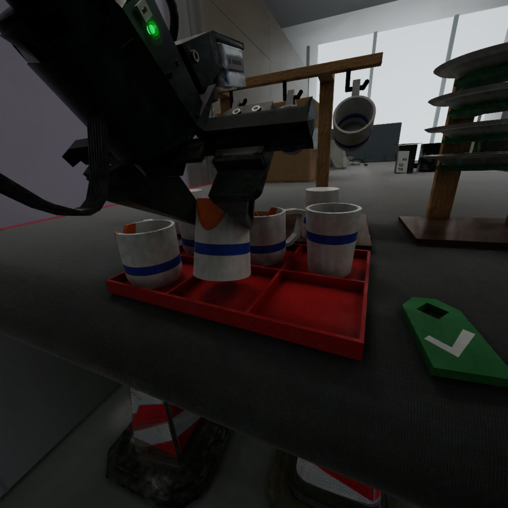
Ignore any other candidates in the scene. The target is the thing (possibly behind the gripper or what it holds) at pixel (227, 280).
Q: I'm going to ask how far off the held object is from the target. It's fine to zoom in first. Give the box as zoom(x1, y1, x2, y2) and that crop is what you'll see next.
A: zoom(130, 190, 350, 410)
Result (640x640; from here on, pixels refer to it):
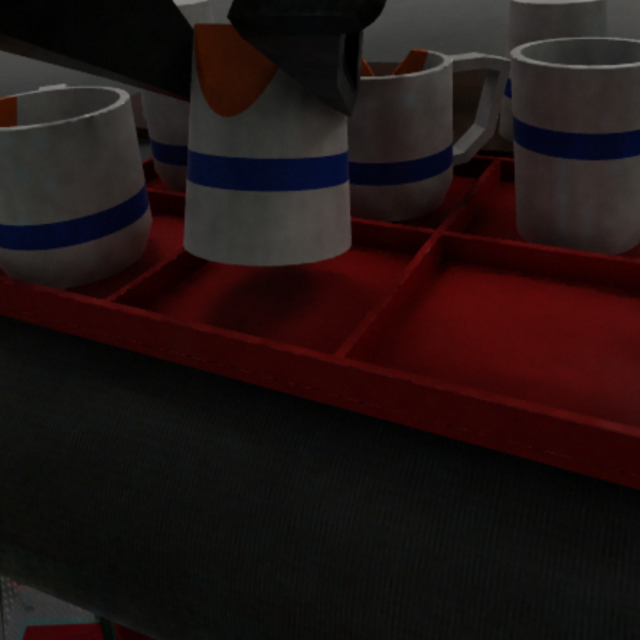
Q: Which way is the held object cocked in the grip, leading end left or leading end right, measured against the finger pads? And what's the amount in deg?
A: 0°
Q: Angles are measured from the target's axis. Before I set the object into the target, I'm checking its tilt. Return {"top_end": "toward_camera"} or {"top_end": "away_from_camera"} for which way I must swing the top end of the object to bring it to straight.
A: {"top_end": "toward_camera"}
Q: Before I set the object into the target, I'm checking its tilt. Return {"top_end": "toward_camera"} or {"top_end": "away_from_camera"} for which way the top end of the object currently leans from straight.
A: {"top_end": "away_from_camera"}
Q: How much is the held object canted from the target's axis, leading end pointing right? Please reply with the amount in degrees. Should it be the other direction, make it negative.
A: -7
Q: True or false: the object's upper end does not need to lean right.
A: true
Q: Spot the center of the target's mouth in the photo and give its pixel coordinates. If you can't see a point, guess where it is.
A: [283, 264]
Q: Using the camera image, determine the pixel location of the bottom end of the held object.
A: [268, 242]
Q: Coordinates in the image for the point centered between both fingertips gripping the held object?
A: [282, 103]
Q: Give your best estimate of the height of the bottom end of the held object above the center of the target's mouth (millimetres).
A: 9.1
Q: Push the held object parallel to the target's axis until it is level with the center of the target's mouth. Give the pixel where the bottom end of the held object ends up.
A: [271, 268]
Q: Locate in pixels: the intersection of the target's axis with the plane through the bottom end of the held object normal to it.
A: [280, 239]
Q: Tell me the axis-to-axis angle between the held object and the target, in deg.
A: 12
